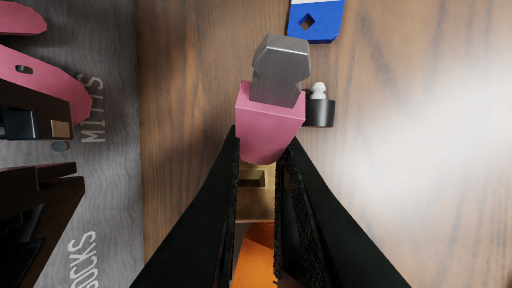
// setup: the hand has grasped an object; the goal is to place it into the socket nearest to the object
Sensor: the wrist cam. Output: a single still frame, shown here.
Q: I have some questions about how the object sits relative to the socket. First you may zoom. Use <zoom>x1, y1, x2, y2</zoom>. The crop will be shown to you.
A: <zoom>180, 10, 420, 250</zoom>
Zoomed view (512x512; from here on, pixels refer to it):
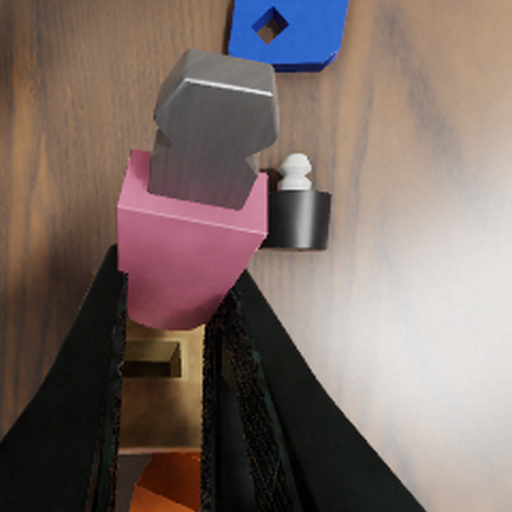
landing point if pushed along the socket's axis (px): (151, 348)
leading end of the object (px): (163, 308)
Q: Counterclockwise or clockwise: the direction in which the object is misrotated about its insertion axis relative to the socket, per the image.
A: clockwise
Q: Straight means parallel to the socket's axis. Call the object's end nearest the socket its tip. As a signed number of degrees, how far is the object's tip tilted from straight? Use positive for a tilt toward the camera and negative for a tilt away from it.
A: -2.8°
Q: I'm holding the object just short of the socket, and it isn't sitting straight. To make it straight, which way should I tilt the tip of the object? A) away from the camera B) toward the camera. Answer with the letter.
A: B
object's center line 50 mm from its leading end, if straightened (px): (215, 134)
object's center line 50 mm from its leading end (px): (208, 146)
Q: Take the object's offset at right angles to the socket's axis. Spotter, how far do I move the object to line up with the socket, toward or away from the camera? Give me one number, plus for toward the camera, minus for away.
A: +3.6 mm
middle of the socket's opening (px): (149, 358)
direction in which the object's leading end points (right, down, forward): [-0.10, 0.44, 0.89]
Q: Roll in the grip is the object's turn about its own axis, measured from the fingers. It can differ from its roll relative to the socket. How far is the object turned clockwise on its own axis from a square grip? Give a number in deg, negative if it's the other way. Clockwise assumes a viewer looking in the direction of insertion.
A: +7.5
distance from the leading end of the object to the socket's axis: 3.7 mm
